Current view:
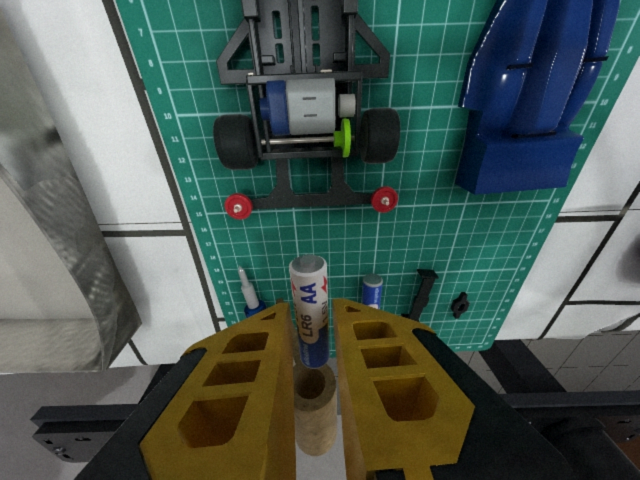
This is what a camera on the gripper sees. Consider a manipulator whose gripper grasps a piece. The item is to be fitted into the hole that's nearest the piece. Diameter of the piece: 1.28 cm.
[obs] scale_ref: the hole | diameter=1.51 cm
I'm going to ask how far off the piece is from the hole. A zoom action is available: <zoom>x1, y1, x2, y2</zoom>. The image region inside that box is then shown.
<zoom>260, 250, 450, 440</zoom>
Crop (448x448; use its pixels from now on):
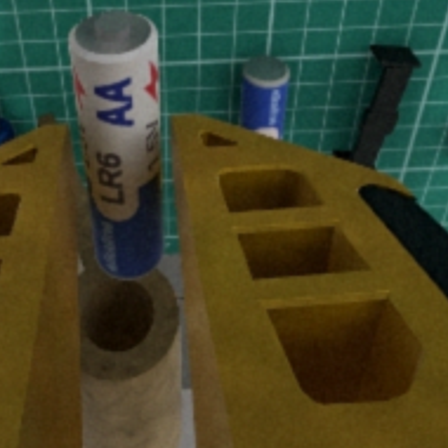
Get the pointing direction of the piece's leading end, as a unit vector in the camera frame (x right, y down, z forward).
[0.04, 0.87, 0.48]
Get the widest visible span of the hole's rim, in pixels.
76 px
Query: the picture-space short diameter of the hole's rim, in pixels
70 px
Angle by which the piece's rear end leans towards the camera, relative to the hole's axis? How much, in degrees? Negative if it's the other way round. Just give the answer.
-0.9
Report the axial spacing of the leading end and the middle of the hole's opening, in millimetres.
23 mm
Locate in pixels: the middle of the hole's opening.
(118, 312)
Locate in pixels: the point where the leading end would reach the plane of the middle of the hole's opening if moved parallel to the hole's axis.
(136, 320)
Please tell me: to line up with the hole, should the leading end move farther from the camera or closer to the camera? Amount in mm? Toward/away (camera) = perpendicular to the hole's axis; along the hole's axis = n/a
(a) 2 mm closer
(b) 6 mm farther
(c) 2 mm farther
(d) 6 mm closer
c
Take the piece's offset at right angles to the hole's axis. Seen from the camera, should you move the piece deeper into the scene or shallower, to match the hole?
Deeper
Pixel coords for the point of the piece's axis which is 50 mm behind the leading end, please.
(112, 27)
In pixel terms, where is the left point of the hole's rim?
(82, 318)
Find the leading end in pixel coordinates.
(129, 250)
